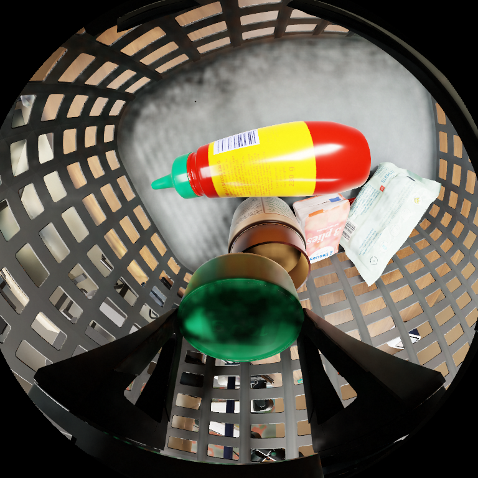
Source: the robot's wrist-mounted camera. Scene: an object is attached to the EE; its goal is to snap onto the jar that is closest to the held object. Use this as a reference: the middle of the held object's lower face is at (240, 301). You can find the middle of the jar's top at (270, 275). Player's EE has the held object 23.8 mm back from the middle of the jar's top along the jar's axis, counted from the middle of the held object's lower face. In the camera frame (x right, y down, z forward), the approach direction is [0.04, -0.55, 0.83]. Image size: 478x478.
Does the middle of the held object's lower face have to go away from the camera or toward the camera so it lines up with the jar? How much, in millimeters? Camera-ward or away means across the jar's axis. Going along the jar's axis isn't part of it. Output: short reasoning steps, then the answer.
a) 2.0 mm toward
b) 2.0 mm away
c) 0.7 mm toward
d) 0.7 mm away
Leading end at (240, 301), jar at (270, 275)
Gap along the axis ≈ 23.8 mm
Pushed straight on, it lands at (241, 274)
Its miss has a component of 2.0 px toward the camera
Scale that way ≈ 0.99 px/mm
Offset = 2.0 / 0.99 = 2.0 mm
Answer: b
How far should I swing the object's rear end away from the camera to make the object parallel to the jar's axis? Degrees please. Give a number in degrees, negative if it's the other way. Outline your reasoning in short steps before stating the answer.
Leading end at (240, 301)
20 mm back along its center line: (240, 325)
If it were straight, that would be at (239, 329)
The difference has a component of 3.7 px toward the camera
At about 0.87 px/mm, that's 3.7 / 0.87 = 4.3 mm
Its rear end leans asin(4.3 / 20) = 12° that way, so its leading end points away from the camera
Answer: 12
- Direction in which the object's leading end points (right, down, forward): [0.02, -0.36, 0.93]
